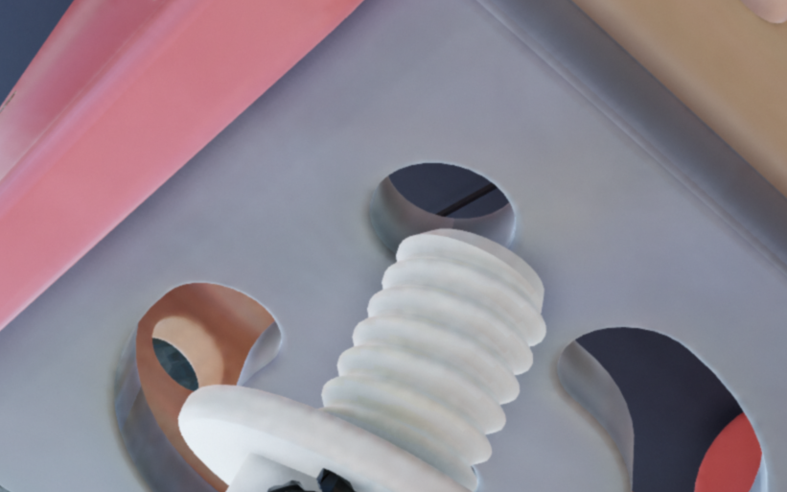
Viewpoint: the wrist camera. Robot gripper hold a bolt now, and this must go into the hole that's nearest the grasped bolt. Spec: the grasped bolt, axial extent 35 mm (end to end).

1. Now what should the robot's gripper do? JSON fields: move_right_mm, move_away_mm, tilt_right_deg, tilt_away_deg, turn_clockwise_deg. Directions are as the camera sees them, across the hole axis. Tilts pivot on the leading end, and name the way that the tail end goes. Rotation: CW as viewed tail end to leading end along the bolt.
{"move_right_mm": -4.3, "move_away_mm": 9.6, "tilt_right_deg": 13, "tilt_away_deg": -18, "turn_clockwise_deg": 0}
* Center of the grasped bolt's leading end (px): (477, 265)
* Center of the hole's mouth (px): (441, 221)
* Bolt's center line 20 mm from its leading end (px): (381, 458)
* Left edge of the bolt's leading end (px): (409, 234)
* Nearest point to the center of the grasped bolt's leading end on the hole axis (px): (417, 322)
